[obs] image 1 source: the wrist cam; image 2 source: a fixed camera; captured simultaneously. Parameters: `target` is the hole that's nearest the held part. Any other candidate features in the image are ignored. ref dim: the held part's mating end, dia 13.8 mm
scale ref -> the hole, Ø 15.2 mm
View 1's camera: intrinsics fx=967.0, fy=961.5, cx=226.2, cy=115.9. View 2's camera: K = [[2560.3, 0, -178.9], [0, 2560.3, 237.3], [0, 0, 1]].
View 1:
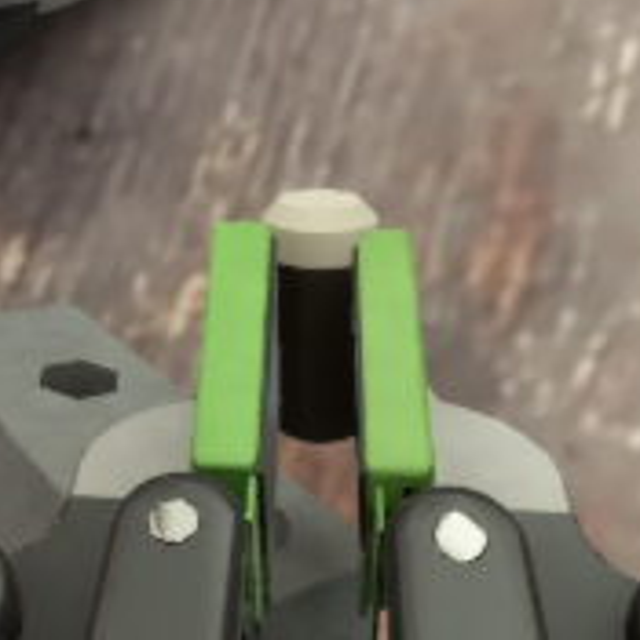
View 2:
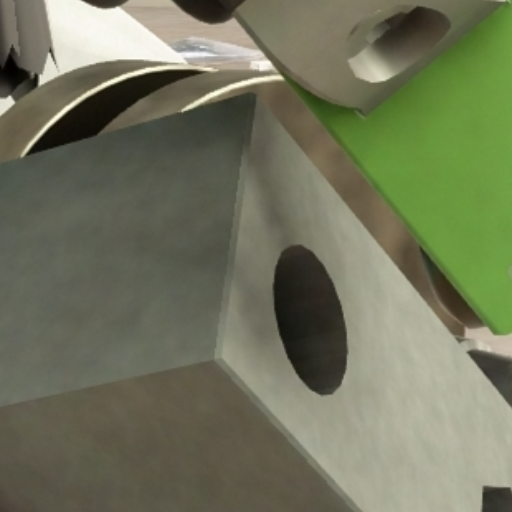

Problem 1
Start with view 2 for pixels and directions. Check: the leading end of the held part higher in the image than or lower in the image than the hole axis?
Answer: higher
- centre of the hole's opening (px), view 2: (311, 319)
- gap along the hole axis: 18 mm
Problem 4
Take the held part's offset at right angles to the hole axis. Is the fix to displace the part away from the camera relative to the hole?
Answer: Yes
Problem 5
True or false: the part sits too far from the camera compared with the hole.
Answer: False
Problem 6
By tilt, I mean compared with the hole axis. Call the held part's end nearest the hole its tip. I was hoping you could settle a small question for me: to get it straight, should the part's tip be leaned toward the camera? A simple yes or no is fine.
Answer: No
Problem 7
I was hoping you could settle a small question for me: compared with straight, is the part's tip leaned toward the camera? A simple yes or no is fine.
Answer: Yes
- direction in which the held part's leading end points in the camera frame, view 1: [0.01, 0.99, 0.15]
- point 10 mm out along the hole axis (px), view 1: (245, 454)
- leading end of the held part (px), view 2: (436, 260)
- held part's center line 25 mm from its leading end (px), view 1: (319, 236)
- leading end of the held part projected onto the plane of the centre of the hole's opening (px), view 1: (299, 551)
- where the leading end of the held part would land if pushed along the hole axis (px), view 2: (263, 300)
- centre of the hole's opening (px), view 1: (235, 521)
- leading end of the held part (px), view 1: (319, 425)
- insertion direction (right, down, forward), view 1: [-0.13, 0.98, 0.18]
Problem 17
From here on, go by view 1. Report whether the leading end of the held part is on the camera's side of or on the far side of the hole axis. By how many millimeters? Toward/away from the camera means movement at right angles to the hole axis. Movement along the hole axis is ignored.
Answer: camera's side, 4 mm
